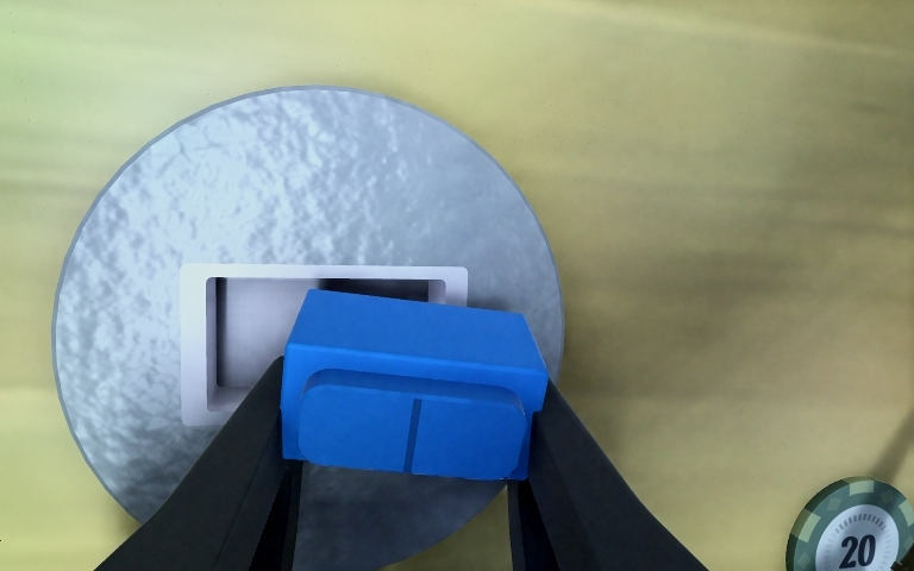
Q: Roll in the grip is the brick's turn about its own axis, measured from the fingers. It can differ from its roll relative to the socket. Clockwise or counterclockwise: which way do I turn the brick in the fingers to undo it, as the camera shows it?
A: counterclockwise
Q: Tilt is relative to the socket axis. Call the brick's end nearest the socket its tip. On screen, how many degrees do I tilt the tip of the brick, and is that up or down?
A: 12°, down
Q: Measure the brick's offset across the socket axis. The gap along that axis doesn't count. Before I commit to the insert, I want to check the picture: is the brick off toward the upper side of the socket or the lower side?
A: It's off toward the upper side in the picture.
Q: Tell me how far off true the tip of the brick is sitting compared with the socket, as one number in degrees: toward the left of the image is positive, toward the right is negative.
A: -9°
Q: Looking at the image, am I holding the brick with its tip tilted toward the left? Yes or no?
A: No
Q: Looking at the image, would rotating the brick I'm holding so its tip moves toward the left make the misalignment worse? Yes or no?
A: No
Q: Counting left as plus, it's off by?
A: -11 mm
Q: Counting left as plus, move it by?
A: 11 mm
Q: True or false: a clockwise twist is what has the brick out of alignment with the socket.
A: True
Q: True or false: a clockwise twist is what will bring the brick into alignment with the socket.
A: False
